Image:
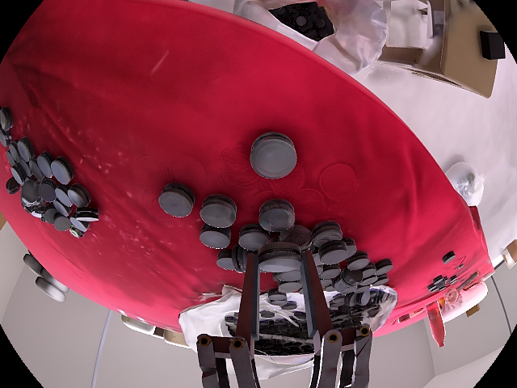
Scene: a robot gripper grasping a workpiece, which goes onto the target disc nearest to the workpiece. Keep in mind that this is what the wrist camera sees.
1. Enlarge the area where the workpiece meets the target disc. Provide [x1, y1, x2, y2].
[230, 180, 330, 280]
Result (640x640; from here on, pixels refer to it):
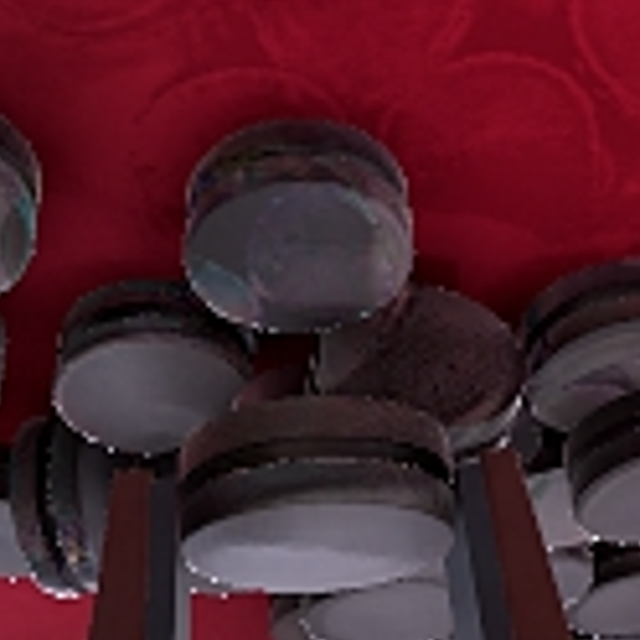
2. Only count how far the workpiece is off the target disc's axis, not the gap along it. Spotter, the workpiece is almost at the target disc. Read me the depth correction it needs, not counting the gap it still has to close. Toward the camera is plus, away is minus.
-5 mm
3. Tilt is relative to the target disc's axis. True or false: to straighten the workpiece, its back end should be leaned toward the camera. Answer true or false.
true
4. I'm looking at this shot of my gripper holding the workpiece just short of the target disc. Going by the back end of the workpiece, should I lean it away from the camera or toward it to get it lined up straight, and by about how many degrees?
Toward the camera, 9°
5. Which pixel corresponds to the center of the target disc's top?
(299, 262)
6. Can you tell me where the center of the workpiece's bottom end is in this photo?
(313, 452)
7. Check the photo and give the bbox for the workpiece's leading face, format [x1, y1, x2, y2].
[179, 393, 448, 502]
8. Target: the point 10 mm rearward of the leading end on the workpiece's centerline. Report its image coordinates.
(317, 529)
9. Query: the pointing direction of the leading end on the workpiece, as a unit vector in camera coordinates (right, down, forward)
[0.00, -0.77, 0.64]
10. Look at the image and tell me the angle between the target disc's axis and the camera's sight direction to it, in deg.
49
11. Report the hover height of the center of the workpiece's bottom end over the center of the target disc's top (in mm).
35
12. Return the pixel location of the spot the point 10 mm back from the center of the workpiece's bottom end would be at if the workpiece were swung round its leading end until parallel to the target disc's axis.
(317, 523)
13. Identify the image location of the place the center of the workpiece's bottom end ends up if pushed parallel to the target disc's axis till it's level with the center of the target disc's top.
(302, 239)
